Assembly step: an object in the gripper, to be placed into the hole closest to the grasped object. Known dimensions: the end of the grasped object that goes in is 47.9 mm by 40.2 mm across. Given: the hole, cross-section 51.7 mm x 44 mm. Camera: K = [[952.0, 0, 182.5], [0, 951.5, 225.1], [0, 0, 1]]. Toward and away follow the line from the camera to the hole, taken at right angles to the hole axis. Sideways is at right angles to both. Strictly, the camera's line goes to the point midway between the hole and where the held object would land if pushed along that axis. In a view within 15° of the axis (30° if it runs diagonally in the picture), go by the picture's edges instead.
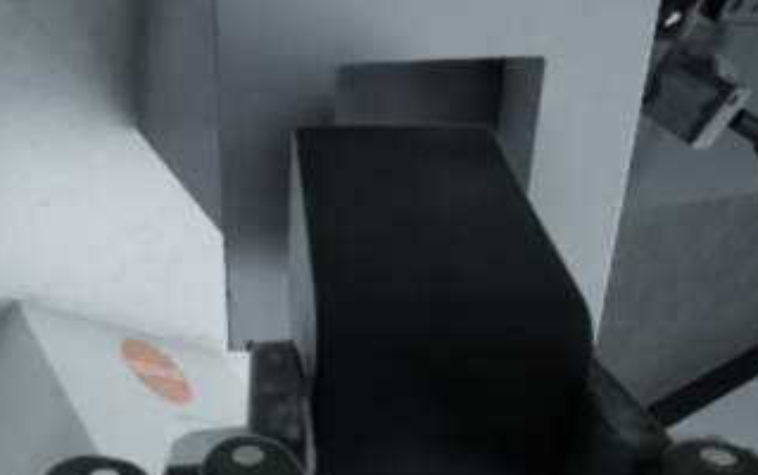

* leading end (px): [379, 211]
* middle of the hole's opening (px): [431, 168]
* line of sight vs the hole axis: 28.4°
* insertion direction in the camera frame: [0.05, -0.50, 0.87]
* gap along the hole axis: 7.0 mm
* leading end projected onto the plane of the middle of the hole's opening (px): [375, 196]
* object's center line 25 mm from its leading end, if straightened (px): [395, 271]

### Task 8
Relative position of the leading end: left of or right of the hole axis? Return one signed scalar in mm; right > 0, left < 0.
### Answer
-13.7

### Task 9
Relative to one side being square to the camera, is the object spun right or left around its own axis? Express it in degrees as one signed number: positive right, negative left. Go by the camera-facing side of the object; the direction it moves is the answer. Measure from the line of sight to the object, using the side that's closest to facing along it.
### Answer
16.4

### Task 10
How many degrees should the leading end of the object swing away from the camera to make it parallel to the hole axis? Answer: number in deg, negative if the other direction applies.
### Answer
0.3

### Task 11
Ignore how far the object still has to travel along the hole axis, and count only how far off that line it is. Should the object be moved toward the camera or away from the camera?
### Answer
toward the camera

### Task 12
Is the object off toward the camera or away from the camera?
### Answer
away from the camera

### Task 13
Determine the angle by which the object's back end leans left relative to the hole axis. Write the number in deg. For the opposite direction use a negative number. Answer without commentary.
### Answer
0.1

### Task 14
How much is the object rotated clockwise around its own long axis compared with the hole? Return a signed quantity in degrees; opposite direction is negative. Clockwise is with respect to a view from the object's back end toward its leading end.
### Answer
1.9

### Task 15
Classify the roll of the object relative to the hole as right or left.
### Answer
right
